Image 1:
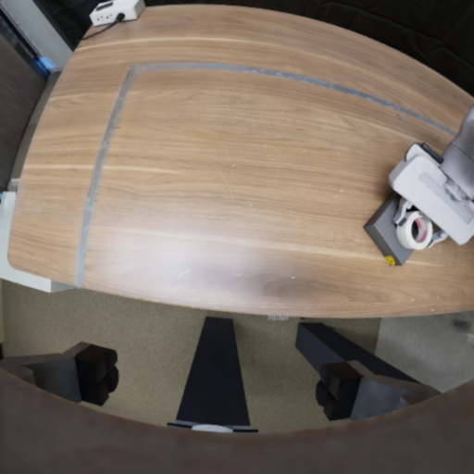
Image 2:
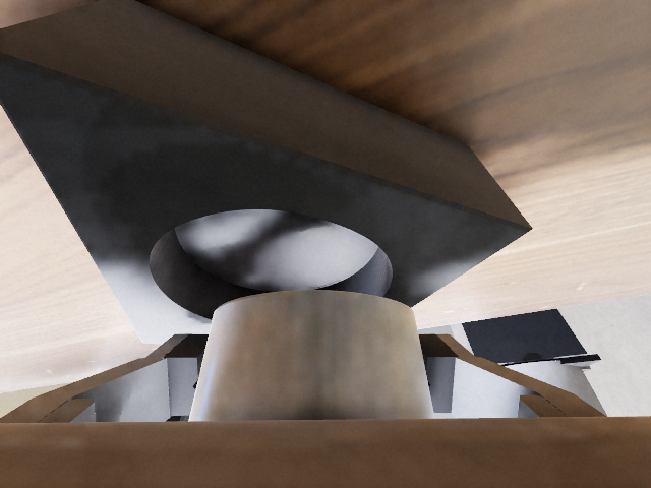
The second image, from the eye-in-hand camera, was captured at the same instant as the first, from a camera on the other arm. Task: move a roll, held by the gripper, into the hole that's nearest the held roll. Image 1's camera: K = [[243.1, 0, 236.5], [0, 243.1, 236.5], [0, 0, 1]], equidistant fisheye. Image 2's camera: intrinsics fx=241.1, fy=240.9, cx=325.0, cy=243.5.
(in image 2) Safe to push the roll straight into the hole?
Not yet. Tilt the roll's tail end 7° toward the viewer, pivoting on its leading end. Move the roll 12 mm to the left and 15 mm toward the viewer. Then push it straight in.
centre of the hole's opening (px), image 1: (407, 220)
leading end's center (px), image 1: (410, 230)
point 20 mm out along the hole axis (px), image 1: (414, 218)
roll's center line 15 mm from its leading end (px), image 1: (415, 230)
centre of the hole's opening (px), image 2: (279, 291)
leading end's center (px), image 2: (314, 322)
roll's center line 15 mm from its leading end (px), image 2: (314, 370)
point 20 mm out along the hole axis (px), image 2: (272, 360)
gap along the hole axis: 4 mm
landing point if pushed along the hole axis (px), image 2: (314, 311)
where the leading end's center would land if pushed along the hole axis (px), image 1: (408, 230)
